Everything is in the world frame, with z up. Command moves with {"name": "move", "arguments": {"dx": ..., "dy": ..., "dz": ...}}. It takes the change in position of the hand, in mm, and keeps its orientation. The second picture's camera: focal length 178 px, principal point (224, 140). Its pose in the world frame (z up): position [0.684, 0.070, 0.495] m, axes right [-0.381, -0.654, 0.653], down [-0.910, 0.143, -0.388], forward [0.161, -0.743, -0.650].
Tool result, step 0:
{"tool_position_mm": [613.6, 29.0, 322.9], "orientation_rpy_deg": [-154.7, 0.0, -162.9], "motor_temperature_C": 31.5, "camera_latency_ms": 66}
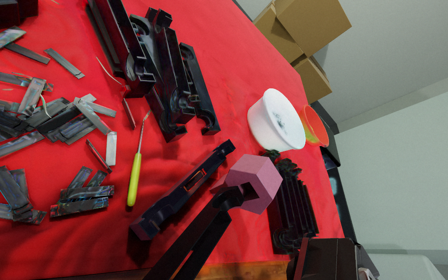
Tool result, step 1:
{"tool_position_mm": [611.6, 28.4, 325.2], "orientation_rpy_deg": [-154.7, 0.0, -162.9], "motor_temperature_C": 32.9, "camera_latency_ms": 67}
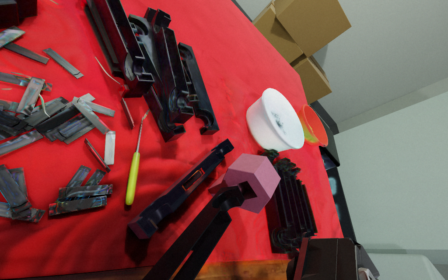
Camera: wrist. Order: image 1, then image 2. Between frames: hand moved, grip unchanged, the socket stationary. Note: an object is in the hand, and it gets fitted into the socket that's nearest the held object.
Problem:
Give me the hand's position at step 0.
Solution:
[613.6, 29.0, 322.9]

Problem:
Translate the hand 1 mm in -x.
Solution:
{"name": "move", "arguments": {"dx": -1.0, "dy": 0.0, "dz": 0.0}}
